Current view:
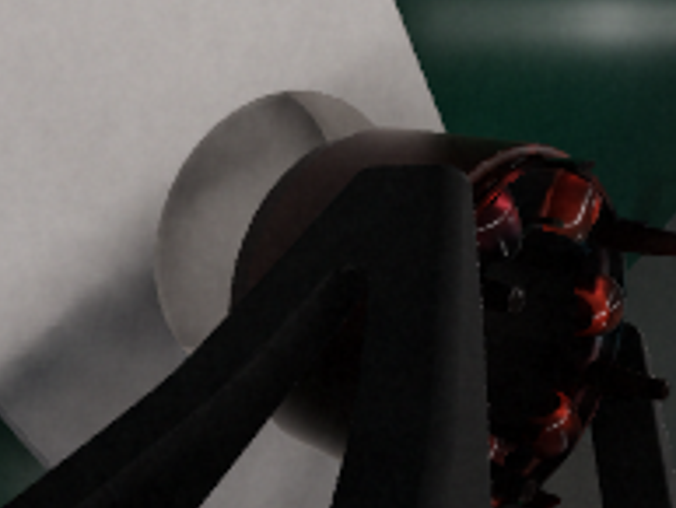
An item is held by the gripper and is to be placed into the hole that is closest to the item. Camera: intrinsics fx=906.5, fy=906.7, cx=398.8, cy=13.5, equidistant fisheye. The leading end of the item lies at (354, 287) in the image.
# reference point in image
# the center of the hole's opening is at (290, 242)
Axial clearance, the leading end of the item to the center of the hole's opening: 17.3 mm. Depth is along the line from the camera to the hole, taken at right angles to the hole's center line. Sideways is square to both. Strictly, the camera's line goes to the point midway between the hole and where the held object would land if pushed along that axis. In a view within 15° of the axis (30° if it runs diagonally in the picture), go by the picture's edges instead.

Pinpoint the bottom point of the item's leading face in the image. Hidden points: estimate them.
(304, 431)
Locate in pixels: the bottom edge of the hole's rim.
(233, 382)
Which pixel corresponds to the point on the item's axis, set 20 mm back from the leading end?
(458, 317)
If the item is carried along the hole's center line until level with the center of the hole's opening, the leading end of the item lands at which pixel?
(285, 258)
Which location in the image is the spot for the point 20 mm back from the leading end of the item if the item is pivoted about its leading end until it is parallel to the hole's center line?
(451, 325)
